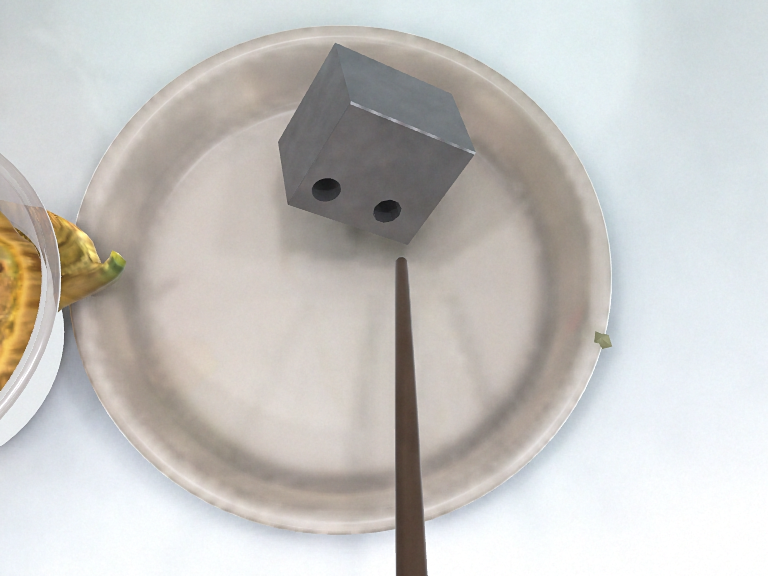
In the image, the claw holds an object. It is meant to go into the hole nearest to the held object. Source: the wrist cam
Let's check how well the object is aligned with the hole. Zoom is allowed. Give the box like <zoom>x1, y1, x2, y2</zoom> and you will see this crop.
<zoom>330, 140, 490, 300</zoom>
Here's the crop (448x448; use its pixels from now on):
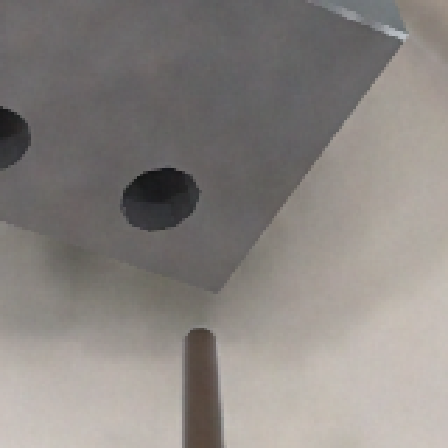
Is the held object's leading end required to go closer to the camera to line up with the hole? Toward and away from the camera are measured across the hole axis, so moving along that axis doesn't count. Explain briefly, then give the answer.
Leading end at (199, 335), hole at (159, 199)
Gap along the axis ≈ 22.3 mm
Pushed straight in, it lands at (165, 209)
Its miss has a component of 11.3 px farther from the camera
Scale that way ≈ 6.35 px/mm
Offset = 11.3 / 6.35 = 1.8 mm
So: Yes
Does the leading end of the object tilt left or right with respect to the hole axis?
Right
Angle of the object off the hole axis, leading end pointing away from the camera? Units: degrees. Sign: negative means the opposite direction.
12
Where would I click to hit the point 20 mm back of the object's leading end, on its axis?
(203, 436)
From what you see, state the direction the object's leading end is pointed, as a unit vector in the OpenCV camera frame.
[0.00, -0.56, 0.83]
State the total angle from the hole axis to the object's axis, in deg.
14°
